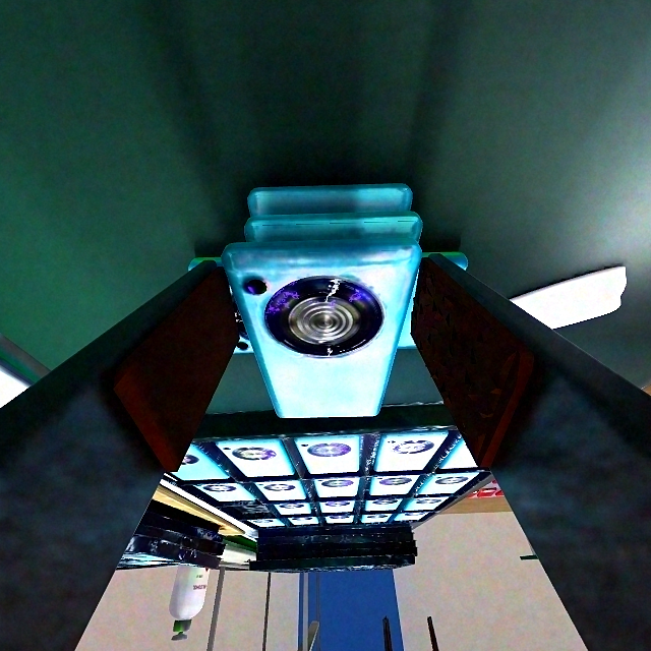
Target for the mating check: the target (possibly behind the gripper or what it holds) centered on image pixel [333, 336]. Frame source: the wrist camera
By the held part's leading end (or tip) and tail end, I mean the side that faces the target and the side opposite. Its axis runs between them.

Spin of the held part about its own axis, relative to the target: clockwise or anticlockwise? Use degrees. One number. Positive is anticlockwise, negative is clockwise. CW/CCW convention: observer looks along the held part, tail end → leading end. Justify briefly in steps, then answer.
Across its leading end, its midline runs from (258, 352) to (392, 349)
Matched to the target, that would run from (258, 352) to (392, 349)
So it's rolled about 0°
So: 0

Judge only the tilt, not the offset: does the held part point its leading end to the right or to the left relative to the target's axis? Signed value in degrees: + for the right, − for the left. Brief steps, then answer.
Leading end at (325, 350)
10 mm back along its center line: (325, 371)
If it were straight, that would be at (326, 371)
The difference has a component of 0.4 px to the left
At about 2.55 px/mm, that's 0.4 / 2.55 = 0.2 mm
Its tail end leans asin(0.2 / 10) = 1° that way, so its leading end points to the right
So: +1

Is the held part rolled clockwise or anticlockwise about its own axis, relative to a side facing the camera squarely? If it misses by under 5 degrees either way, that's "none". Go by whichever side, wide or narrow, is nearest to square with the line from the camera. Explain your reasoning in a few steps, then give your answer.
Across its leading end, its midline runs from (258, 352) to (392, 349)
Square to the camera, that would run from (258, 351) to (392, 349)
So it's rolled about 1° anticlockwise
So: none

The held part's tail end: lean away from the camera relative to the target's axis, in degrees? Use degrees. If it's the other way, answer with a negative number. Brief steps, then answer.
Leading end at (325, 350)
10 mm back along its center line: (325, 371)
If it were straight, that would be at (326, 371)
The difference has a component of 0.0 px further from the camera
At about 1.37 px/mm, that's 0.0 / 1.37 = 0.0 mm
Its tail end leans asin(0.0 / 10) = 0° that way
So: 0

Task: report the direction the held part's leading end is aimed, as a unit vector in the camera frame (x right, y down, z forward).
[-0.01, -0.75, 0.66]

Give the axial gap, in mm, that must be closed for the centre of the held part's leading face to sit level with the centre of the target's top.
7.5 mm

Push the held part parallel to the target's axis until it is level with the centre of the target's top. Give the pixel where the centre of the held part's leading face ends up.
(324, 336)

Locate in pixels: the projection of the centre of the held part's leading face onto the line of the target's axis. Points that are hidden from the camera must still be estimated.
(334, 350)
